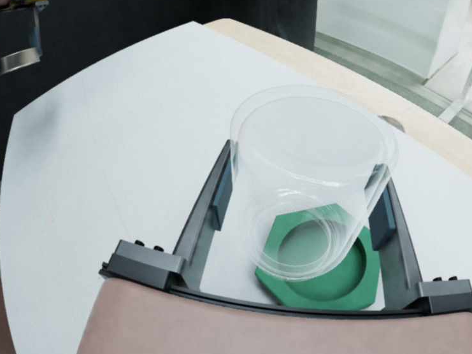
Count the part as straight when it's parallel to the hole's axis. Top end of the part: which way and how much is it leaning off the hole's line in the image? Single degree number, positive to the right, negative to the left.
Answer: 6°

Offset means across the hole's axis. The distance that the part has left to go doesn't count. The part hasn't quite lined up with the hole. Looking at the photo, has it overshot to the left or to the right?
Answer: It has overshot to the left.

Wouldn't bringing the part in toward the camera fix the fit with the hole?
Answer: Yes

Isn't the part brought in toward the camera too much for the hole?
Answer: No

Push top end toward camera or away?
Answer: toward

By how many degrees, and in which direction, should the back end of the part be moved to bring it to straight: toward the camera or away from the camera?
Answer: 7°, toward the camera
